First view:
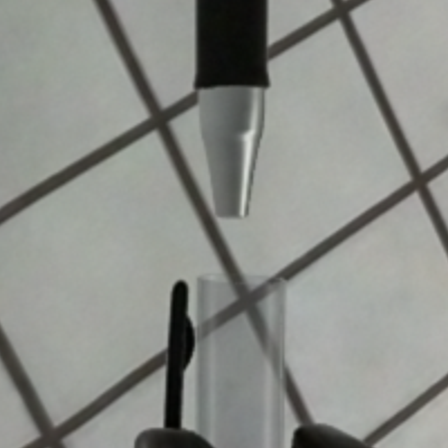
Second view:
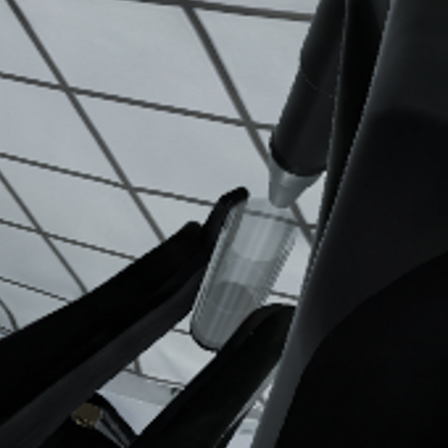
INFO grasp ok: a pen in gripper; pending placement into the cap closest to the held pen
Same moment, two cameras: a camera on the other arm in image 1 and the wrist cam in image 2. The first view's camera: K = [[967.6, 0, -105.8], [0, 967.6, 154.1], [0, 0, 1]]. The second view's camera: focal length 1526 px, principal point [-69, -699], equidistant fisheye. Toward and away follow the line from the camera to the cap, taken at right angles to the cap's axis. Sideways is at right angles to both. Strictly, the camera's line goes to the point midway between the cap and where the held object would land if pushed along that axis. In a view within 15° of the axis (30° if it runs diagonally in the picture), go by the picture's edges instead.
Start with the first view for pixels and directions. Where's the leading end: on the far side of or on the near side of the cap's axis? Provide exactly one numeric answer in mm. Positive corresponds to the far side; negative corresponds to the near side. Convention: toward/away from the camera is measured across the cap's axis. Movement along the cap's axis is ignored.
2.5
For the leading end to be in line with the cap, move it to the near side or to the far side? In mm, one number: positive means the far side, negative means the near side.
-2.5
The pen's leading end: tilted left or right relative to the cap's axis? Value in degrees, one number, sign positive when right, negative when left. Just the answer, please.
1
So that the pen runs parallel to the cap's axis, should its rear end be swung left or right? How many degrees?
Right, 1 deg
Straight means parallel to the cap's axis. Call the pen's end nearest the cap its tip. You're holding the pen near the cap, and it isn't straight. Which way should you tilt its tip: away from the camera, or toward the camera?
away
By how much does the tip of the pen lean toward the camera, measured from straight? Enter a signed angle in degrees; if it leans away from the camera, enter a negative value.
2°
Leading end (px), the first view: [231, 218]
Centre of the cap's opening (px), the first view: [240, 278]
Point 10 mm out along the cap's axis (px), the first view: [241, 191]
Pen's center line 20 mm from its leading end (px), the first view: [231, 49]
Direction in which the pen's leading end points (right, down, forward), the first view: [-0.01, 1.00, -0.04]
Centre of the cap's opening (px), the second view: [260, 230]
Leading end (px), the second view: [281, 197]
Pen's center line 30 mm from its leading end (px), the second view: [328, 90]
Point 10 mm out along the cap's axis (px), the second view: [271, 202]
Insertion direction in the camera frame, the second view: [0.02, 0.83, 0.55]
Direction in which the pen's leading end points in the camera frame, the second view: [0.00, 0.85, 0.53]
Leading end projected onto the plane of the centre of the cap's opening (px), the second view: [273, 216]
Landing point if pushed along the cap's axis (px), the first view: [231, 275]
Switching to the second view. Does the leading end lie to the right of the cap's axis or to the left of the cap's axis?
Right
